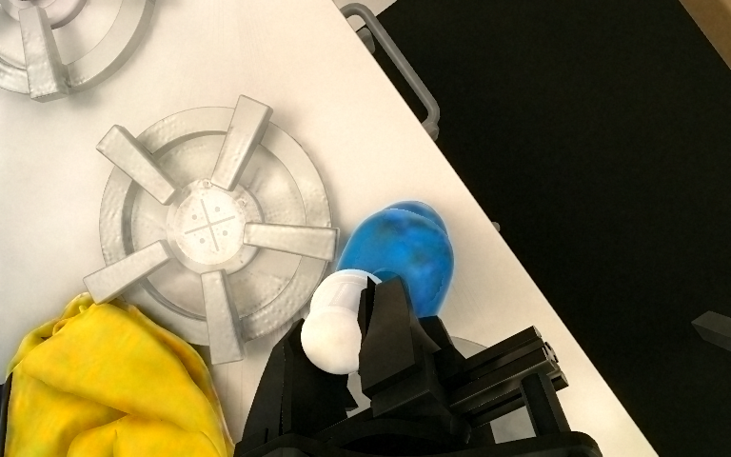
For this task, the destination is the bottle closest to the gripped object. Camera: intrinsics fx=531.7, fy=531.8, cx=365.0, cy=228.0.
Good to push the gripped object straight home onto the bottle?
No. Swing the gripped object's tail end 6° to the right and 13° toward the top of the picture, pivoting on its leading end. Move the gripped object 8.9 mm to the right and 2.7 mm toward the top of the picture. Then guide it straight on.

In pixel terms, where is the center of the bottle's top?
[385, 294]

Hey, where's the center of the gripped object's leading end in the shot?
[354, 307]

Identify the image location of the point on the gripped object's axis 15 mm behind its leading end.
[343, 328]

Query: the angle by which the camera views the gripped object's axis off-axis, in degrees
26

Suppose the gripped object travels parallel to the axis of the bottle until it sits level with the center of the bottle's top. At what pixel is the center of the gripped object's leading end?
[358, 302]

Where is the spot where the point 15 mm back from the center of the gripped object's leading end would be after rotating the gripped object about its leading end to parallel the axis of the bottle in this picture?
[348, 317]

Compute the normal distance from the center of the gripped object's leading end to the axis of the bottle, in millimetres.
9.3
